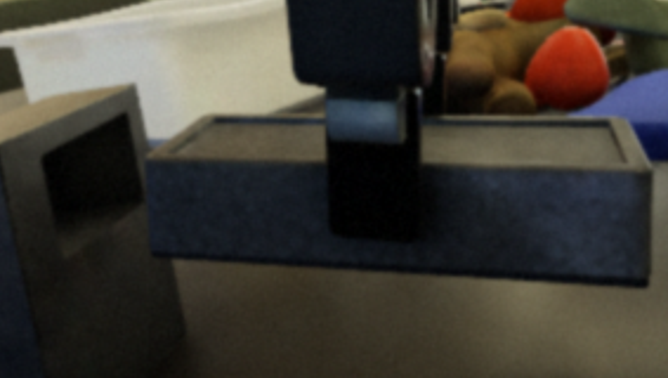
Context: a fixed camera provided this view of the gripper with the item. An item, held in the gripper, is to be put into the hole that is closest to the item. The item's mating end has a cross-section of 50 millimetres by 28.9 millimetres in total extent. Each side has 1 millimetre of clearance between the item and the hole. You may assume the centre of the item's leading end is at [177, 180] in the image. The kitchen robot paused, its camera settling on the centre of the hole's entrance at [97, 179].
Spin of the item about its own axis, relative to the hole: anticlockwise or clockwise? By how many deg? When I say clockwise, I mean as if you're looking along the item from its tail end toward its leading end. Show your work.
Across its leading end, its midline runs from [173, 132] to [180, 226]
Matched to the hole, that would run from [173, 132] to [180, 226]
So it's rolled about 0°
=> 0 degrees
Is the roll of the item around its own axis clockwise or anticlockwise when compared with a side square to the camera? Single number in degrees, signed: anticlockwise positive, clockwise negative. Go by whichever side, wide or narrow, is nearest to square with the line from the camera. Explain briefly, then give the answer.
Across its leading end, its midline runs from [173, 132] to [180, 226]
Square to the camera, that would run from [179, 131] to [174, 230]
So it's rolled about 18° anticlockwise
=> +18
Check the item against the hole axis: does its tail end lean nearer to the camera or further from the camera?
Further
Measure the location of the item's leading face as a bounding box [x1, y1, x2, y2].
[139, 113, 208, 258]
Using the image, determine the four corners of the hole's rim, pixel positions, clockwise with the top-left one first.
[39, 153], [127, 111], [145, 201], [62, 261]
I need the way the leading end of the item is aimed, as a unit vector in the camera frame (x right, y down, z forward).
[-0.96, 0.01, 0.27]
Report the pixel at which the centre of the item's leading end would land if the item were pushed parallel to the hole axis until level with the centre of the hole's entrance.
[100, 188]
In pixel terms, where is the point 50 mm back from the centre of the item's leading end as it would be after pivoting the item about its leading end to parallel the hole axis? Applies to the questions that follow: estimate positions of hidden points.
[340, 162]
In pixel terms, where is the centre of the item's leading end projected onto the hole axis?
[174, 171]
